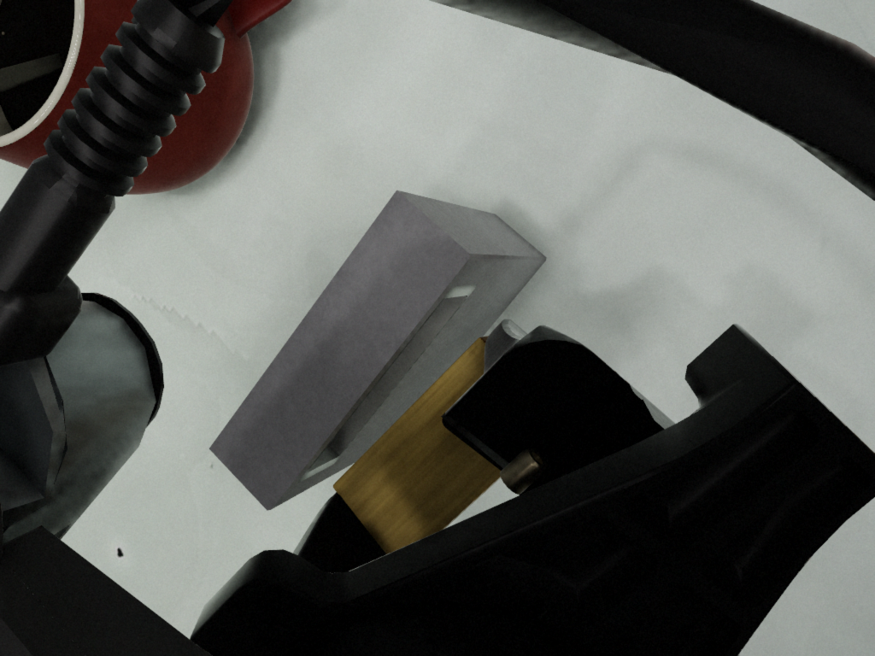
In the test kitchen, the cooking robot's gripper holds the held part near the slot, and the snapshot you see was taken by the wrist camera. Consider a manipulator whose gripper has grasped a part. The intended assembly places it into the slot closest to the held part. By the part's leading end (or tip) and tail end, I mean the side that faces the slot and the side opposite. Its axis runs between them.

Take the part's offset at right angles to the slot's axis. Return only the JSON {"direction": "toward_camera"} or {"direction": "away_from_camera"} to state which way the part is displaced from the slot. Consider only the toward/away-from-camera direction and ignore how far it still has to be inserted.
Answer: {"direction": "toward_camera"}

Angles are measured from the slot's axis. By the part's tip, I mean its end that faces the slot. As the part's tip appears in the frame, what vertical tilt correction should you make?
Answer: Tip tilted down
